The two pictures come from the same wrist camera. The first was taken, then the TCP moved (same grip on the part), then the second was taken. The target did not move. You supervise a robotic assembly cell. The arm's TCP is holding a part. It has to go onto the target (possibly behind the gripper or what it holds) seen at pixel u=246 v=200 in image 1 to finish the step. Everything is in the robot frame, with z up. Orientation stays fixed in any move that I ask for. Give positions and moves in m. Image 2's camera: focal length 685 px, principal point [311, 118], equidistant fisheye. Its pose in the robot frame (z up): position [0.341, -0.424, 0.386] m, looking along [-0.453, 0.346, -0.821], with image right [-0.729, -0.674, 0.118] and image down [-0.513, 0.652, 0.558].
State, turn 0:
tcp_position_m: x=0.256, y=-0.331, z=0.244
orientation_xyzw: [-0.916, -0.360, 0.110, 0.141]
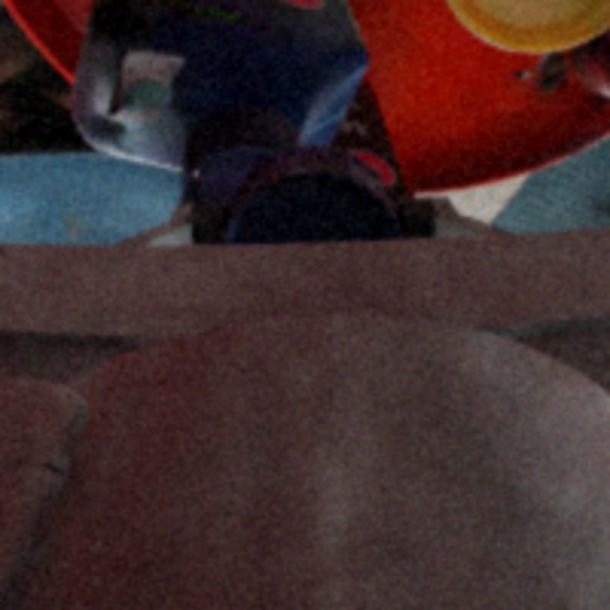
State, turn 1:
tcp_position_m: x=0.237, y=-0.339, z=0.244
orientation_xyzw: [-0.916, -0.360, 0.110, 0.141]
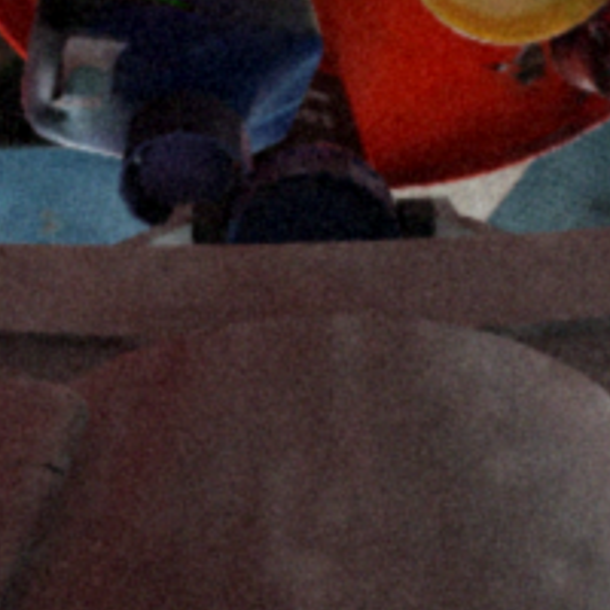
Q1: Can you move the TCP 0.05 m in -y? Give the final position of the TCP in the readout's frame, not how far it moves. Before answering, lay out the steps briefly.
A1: Now at x=0.237, y=-0.339, z=0.244
Move by x=0.000, y=-0.050, z=0.000
x: 0.237 + 0.000 = 0.237
y: -0.339 - 0.050 = -0.389
z: 0.244 + 0.000 = 0.244
So: x=0.237, y=-0.389, z=0.244
